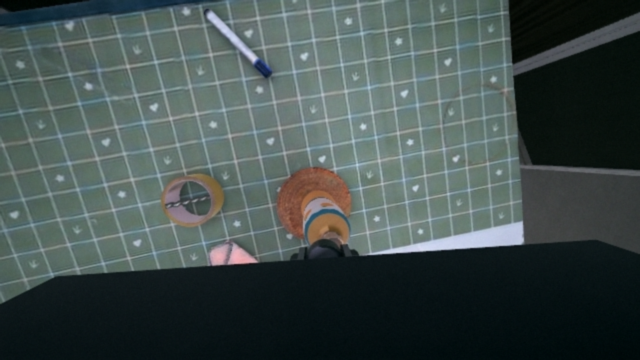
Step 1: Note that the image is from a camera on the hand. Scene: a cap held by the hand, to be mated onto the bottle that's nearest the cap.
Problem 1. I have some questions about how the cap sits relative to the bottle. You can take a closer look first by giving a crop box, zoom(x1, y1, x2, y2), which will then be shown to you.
zoom(260, 190, 360, 290)
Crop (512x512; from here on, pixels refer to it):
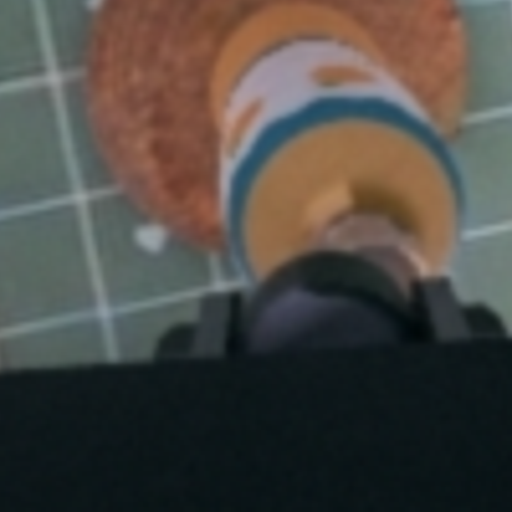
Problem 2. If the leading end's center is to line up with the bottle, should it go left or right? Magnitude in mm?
11.0 mm right
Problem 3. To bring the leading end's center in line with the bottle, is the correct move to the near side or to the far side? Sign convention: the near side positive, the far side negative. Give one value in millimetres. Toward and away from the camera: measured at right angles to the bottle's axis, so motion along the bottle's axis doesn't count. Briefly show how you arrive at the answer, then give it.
Leading end at [327, 325], bottle at [375, 289]
Gap along the axis ≈ 44.7 mm
Pushed straight on, it lands at [303, 232]
Its miss has a component of 78.0 px to the near side
Scale that way ≈ 4.37 px/mm
Offset = 78.0 / 4.37 = 17.8 mm
So: -17.8
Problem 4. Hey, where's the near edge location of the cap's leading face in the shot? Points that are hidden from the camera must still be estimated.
[302, 250]
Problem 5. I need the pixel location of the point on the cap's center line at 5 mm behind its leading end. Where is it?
[329, 339]
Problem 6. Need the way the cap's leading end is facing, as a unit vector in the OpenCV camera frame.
[-0.03, -0.14, 0.99]
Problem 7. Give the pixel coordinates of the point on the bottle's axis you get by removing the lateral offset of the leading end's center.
[415, 394]
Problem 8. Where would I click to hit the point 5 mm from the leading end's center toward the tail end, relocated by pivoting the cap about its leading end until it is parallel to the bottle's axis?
[331, 338]
